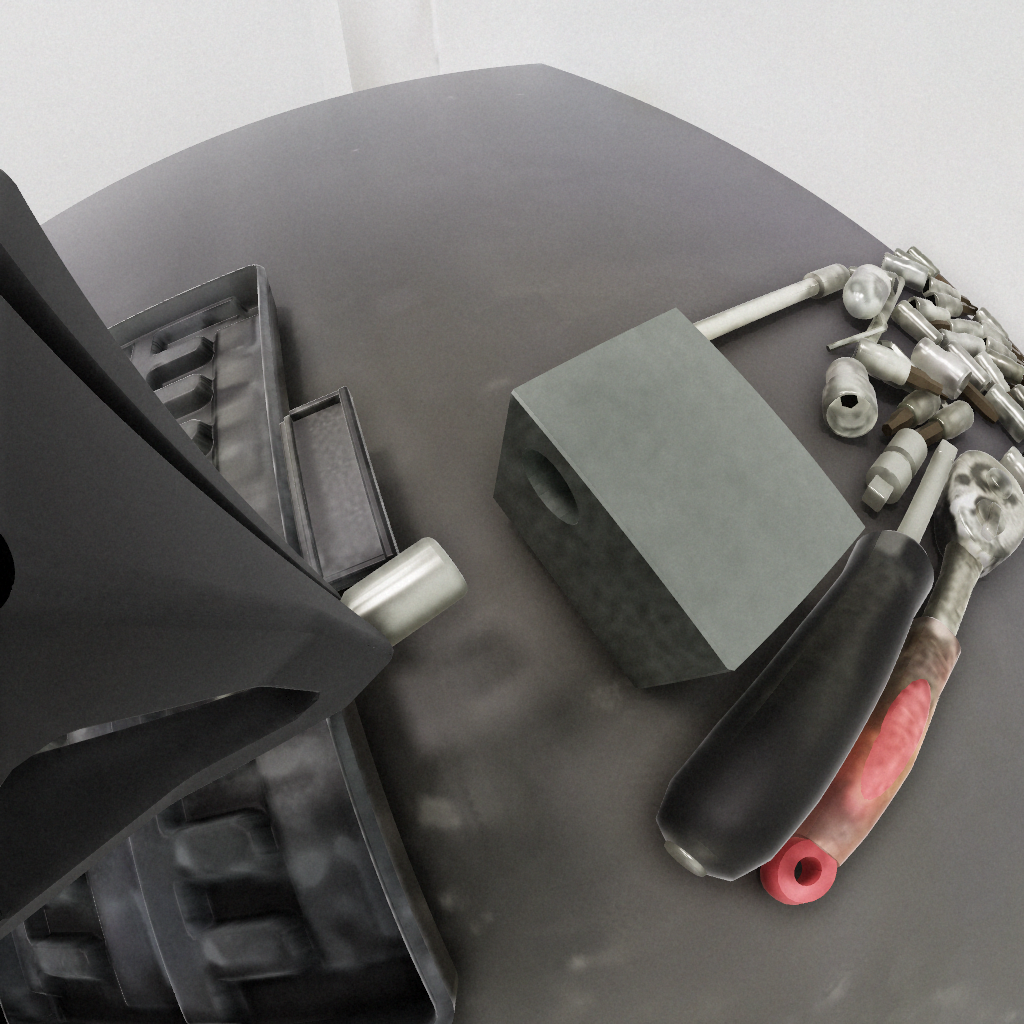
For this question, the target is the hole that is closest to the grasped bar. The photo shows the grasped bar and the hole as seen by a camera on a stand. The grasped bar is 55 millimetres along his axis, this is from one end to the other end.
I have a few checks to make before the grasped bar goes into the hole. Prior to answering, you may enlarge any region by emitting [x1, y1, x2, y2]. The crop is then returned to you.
[320, 390, 640, 710]
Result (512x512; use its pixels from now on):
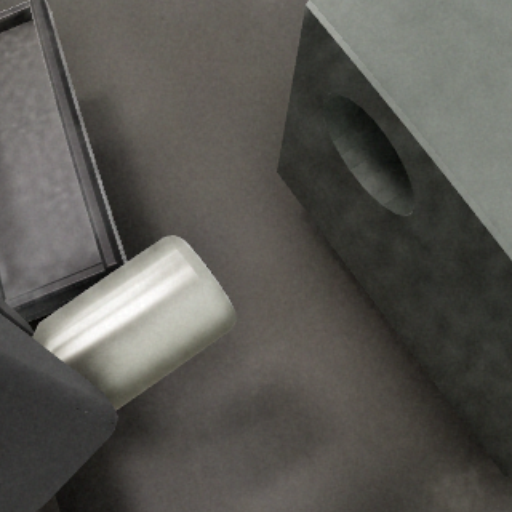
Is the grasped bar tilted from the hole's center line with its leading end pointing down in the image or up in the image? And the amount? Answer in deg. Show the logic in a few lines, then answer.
Leading end at (207, 275)
10 mm back along its center line: (125, 334)
If it were straight, that would be at (122, 330)
The difference has a component of 5.6 px down in the image
At about 10.33 px/mm, that's 5.6 / 10.33 = 0.5 mm
Its tail end leans asin(0.5 / 10) = 3° that way, so its leading end points up in the image
Answer: up, 3°
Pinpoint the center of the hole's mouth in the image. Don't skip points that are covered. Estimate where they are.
(367, 154)
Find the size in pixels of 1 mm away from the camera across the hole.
3.5
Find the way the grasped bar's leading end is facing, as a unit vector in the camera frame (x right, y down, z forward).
[0.78, -0.56, 0.27]
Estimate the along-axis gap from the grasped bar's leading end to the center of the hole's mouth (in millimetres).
21.1 mm
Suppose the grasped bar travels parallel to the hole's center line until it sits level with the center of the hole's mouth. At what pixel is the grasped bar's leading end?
(375, 167)
